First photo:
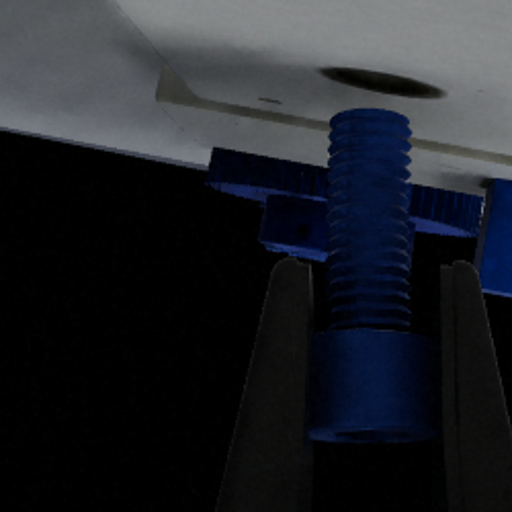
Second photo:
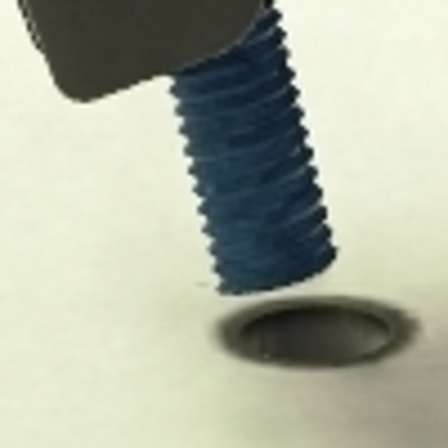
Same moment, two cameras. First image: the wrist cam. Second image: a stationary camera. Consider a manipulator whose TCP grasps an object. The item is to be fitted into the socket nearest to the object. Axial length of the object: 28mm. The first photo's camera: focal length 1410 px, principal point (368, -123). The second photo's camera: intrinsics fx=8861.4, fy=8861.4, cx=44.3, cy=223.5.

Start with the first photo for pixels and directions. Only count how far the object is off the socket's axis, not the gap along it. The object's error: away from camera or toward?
Toward the camera.
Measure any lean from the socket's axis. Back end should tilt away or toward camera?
away
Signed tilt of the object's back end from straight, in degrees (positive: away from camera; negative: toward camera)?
-11°
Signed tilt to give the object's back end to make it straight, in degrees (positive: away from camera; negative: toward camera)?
+11°
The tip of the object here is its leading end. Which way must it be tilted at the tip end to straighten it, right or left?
right
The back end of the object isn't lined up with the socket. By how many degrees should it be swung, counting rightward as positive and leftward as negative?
-10°
